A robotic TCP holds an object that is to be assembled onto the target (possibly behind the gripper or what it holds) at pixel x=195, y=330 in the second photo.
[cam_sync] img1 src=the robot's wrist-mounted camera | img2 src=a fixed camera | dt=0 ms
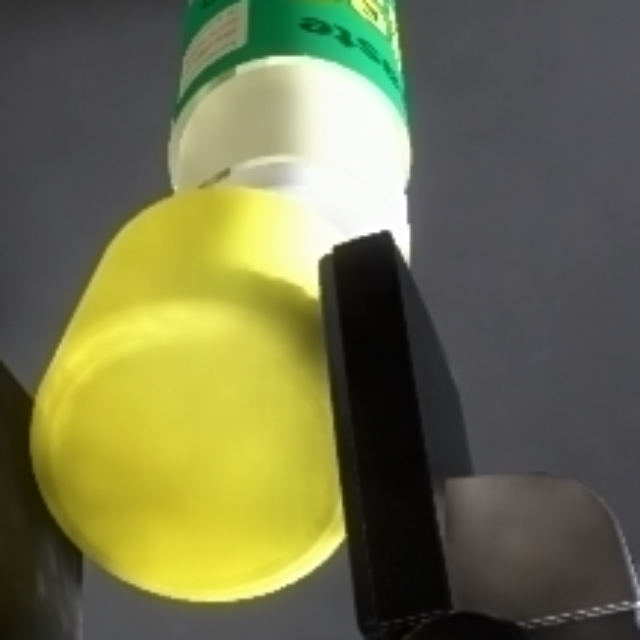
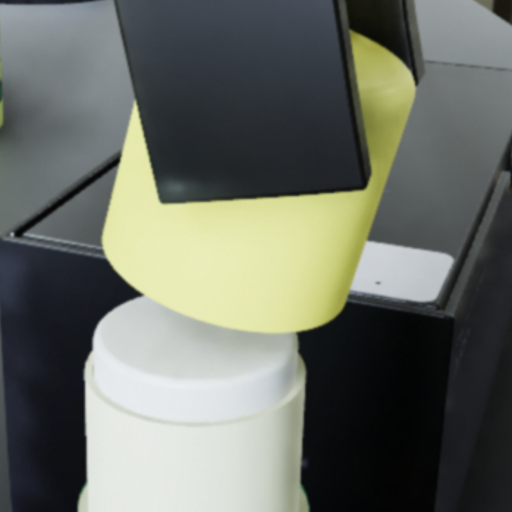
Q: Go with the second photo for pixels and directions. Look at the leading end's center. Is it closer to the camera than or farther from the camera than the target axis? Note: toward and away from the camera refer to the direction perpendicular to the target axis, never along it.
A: Farther

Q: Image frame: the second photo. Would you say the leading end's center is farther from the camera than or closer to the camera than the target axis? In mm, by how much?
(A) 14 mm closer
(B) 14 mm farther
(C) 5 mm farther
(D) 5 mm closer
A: C

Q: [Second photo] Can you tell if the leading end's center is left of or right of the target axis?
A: Right

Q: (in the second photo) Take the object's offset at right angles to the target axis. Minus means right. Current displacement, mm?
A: -3 mm

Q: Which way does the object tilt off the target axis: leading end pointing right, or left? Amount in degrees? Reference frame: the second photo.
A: Left, 13.1°

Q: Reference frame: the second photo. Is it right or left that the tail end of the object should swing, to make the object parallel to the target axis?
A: Left

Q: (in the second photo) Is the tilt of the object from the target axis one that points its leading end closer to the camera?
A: No

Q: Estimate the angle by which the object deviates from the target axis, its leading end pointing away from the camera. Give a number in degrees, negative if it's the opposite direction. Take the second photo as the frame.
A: 3.7
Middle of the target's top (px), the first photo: (288,284)
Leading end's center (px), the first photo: (233,322)
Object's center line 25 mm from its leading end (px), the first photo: (201,440)
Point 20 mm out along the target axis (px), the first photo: (287,405)
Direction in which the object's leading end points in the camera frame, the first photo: [0.13, -0.35, 0.93]
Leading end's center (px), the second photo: (225,263)
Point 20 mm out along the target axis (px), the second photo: (198,176)
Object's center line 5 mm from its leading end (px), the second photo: (235,227)
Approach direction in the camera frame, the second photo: [-0.02, 0.93, 0.36]
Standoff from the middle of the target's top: 7 mm
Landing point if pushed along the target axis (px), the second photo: (224,314)
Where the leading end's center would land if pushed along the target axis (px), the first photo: (235,283)

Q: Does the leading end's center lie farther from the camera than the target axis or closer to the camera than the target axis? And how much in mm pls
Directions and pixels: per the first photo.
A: 0 mm
